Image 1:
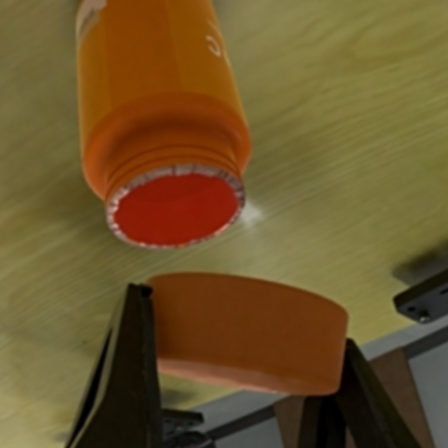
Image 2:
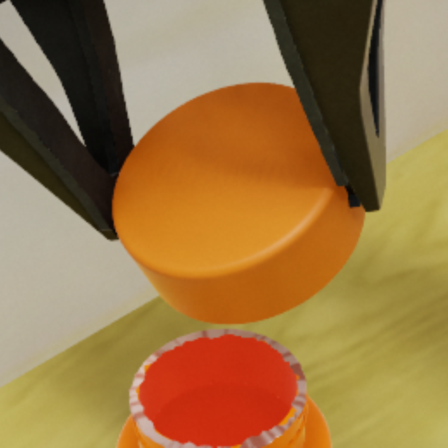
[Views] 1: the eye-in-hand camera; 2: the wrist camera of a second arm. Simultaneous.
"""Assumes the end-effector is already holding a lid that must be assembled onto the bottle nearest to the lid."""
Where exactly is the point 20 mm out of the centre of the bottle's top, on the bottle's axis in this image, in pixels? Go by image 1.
(188, 272)
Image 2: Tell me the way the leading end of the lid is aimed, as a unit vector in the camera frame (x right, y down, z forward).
[0.32, 0.59, 0.74]
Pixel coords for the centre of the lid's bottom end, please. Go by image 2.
(252, 223)
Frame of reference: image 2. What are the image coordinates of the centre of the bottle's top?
(218, 385)
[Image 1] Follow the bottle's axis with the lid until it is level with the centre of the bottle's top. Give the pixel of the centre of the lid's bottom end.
(218, 185)
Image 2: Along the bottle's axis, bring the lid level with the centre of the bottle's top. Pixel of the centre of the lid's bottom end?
(259, 348)
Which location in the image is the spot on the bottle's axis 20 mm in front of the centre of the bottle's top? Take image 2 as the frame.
(212, 318)
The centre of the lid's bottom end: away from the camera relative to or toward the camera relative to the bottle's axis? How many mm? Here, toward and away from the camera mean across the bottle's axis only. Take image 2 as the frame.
away, 11.3 mm
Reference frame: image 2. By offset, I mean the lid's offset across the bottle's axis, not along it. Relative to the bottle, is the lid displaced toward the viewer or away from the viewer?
Away from the viewer
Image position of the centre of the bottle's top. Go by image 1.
(177, 212)
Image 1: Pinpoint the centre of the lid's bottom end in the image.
(245, 303)
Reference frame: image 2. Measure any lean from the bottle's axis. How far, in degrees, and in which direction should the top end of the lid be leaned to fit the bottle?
18° to the right
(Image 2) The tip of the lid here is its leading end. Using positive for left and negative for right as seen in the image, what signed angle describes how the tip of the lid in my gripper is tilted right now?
-18°
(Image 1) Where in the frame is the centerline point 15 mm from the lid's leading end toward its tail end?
(236, 364)
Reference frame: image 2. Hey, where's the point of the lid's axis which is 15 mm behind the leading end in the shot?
(228, 180)
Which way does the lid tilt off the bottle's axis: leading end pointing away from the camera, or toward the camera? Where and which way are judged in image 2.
away
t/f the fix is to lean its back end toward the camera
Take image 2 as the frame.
false
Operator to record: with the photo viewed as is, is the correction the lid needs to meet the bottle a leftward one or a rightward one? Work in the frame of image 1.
Leftward
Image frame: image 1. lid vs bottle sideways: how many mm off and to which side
12.5 mm, right
